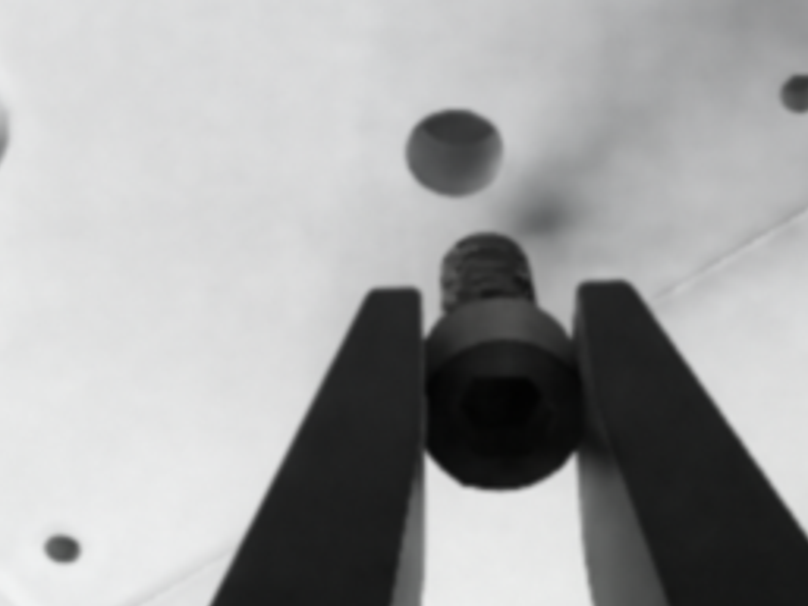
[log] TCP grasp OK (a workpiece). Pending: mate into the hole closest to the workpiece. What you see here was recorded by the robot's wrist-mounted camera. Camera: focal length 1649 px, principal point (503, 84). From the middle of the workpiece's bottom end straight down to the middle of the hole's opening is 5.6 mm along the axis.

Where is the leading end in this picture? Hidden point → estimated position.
(484, 272)
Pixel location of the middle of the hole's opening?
(455, 154)
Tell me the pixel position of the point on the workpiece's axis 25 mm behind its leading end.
(500, 397)
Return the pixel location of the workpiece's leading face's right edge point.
(529, 273)
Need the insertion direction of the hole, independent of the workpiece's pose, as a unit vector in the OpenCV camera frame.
[0.01, -0.44, 0.90]
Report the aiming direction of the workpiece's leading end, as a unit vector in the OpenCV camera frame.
[-0.06, -0.27, 0.96]
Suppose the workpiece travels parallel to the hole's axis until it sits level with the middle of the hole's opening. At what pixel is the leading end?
(485, 239)
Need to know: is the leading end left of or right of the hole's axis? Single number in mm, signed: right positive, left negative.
3.2
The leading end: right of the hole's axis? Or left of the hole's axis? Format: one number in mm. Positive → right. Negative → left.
3.2
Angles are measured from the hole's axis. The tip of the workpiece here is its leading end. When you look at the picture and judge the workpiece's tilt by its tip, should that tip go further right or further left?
The tip should go further right.
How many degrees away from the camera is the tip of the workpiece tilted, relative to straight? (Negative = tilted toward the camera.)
10°
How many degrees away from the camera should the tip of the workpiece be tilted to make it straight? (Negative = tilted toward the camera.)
-10°
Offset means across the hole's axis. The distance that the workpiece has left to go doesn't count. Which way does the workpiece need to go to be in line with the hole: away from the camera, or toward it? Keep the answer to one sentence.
It needs to go toward the camera.
